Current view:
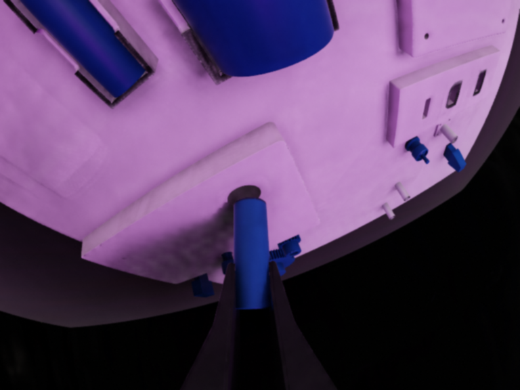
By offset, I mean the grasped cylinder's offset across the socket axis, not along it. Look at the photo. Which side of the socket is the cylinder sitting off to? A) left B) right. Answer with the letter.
B
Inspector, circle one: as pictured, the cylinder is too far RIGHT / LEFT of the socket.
Right
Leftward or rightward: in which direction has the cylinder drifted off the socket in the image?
Rightward
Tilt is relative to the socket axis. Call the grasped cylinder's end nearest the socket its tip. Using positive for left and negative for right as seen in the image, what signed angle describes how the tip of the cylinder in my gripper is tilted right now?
-14.4°
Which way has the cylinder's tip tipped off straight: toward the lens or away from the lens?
Toward the lens, by 4.7°.
